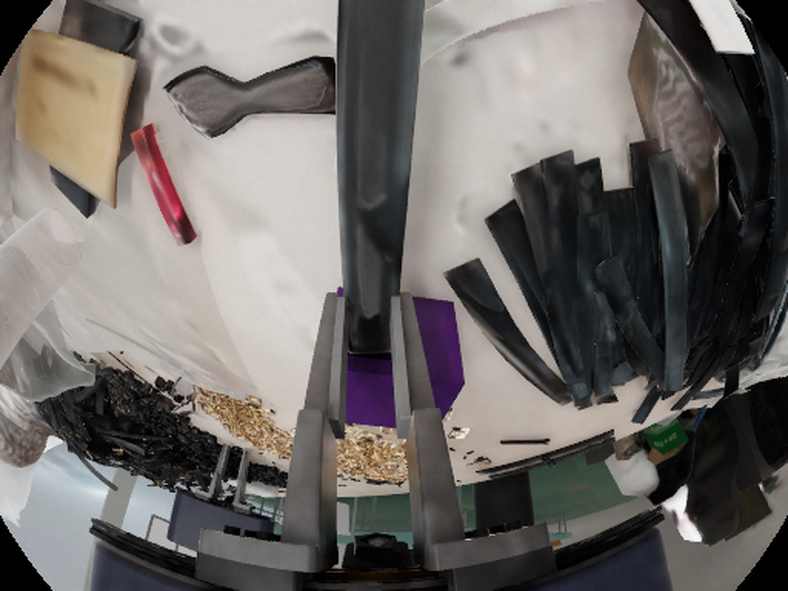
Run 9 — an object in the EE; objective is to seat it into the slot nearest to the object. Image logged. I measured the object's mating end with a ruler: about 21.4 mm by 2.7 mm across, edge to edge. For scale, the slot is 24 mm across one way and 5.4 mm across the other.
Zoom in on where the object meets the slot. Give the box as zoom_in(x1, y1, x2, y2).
zoom_in(290, 240, 450, 400)
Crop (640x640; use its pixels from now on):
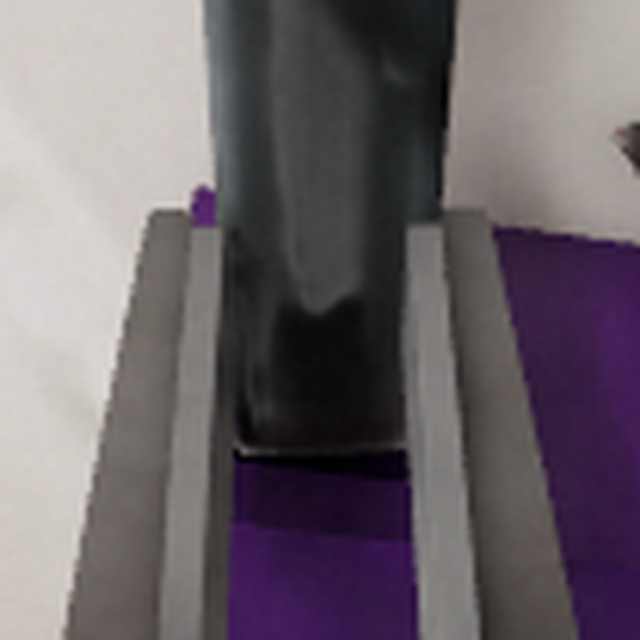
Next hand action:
Tilt the object's back end 4.7 deg right, pivoting on its leading end. Turn it 7.2 deg clockwise, as seen from its back end. Then guide it straight in.
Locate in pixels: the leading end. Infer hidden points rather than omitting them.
(327, 444)
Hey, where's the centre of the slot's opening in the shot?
(324, 454)
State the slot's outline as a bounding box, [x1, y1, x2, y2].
[222, 425, 426, 481]
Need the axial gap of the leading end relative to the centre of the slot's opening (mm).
1.4 mm
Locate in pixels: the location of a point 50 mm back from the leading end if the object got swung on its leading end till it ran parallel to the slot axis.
(379, 94)
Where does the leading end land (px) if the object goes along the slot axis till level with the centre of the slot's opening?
(326, 451)
